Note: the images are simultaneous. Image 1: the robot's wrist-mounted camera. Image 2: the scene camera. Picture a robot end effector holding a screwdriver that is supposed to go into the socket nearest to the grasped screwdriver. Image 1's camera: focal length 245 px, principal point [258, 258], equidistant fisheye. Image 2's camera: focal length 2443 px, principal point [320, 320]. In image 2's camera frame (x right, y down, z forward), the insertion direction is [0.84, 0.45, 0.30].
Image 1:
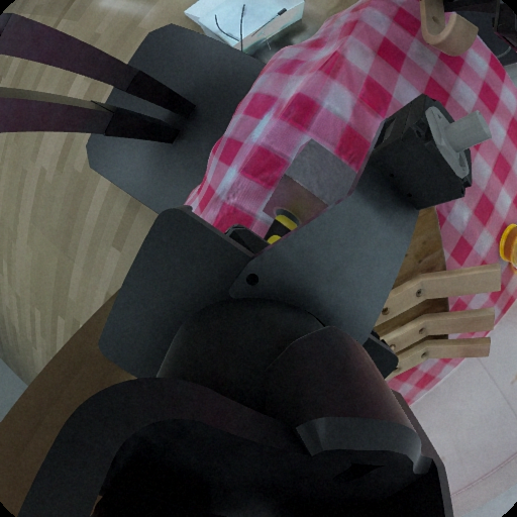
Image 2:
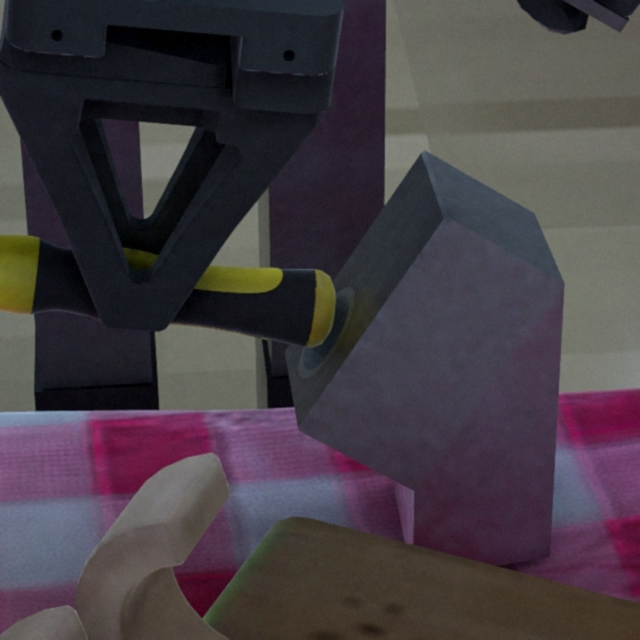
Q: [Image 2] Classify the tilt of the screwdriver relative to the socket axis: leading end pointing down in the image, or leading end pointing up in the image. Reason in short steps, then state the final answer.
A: Leading end at [331, 310]
50 mm back along its center line: [118, 285]
If it were straight, that would be at [146, 210]
The difference has a component of 80.4 px down in the image
At about 4.37 px/mm, that's 80.4 / 4.37 = 18.4 mm
Its tail end leans asin(18.4 / 50) = 22° that way, so its leading end points up in the image
Answer: Up

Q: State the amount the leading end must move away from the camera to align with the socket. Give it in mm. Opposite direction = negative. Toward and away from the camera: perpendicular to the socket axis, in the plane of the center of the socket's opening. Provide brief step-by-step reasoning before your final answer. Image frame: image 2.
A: Image 2: leading end at [331, 310], socket at [326, 332]
Image 1: leading end at [290, 220], socket at [287, 218]
Let g be the gap along the axis, d the offset away from image 2's camera, and s the offset downward in image 2
s ≈ -5.0 mm
In image 2 it looks 1.4 mm out along the axis: 0.95 g + 0.31 d = 1.4
In image 1 it looks 2.2 mm across the axis (right is positive): -0.96 d + 0.27 s = 2.2
Solving: g = 2.7 mm, d = -3.7 mm
Answer: 3.7

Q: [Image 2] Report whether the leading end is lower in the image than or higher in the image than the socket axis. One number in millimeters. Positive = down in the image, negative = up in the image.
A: -5.0

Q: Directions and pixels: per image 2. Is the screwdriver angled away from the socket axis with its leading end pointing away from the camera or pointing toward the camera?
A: Toward
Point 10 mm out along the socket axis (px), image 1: [280, 229]
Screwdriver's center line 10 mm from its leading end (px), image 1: [281, 231]
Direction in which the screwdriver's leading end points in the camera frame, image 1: [0.58, -0.80, -0.16]
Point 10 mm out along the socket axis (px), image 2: [290, 313]
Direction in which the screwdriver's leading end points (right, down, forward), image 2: [0.98, 0.11, 0.15]
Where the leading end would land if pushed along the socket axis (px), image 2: [340, 316]
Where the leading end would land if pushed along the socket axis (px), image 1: [292, 217]

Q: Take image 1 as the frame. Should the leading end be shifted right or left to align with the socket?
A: Left

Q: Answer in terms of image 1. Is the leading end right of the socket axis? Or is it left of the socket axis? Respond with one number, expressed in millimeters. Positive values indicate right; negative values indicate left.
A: 2.3
